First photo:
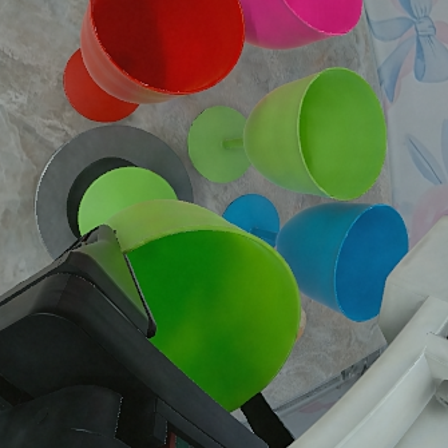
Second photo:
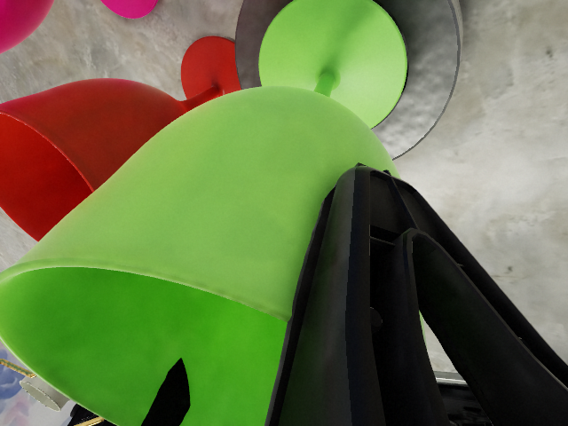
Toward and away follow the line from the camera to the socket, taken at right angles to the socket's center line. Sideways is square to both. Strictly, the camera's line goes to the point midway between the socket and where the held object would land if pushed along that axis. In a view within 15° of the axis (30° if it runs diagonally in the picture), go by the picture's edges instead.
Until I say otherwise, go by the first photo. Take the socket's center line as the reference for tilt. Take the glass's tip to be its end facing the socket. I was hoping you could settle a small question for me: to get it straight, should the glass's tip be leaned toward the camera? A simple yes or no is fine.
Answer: Yes
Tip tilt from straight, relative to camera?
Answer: 4° away from the camera.
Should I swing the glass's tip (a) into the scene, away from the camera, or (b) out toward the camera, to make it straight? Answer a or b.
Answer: b
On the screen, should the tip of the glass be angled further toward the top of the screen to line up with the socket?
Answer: No
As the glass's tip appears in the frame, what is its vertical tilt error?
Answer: Tip tilted up
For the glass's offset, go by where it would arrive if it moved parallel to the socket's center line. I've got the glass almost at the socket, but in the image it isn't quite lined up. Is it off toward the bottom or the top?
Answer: bottom
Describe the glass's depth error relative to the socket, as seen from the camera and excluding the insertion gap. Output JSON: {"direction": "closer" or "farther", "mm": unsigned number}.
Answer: {"direction": "farther", "mm": 5}
